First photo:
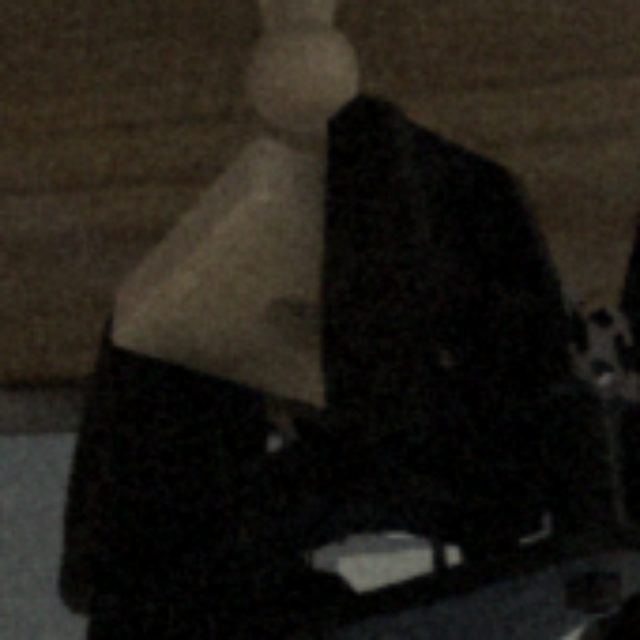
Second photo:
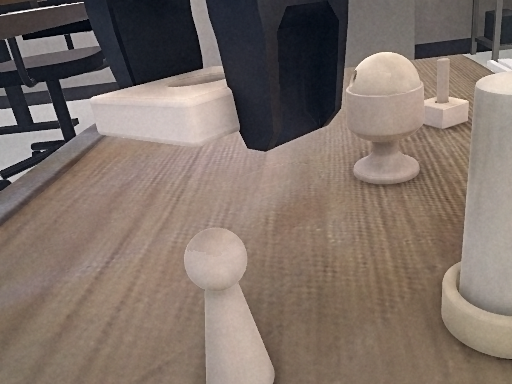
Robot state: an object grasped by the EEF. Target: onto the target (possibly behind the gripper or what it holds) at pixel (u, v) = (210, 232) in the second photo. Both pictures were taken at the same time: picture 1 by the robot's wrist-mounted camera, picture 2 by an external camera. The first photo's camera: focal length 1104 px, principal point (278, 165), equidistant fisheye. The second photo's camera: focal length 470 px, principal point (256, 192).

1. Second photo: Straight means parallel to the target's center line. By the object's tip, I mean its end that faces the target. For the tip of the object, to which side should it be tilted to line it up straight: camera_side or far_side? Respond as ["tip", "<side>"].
["tip", "far_side"]
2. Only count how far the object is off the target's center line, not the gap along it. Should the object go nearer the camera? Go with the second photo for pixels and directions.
No
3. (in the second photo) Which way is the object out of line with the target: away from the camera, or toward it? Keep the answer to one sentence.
It is out of line toward the camera.
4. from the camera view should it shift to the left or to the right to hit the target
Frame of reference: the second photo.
to the left
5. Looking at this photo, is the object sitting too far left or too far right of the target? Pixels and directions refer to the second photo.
It's sitting too far right.
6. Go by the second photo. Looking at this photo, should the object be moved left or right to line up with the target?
It should be moved left.
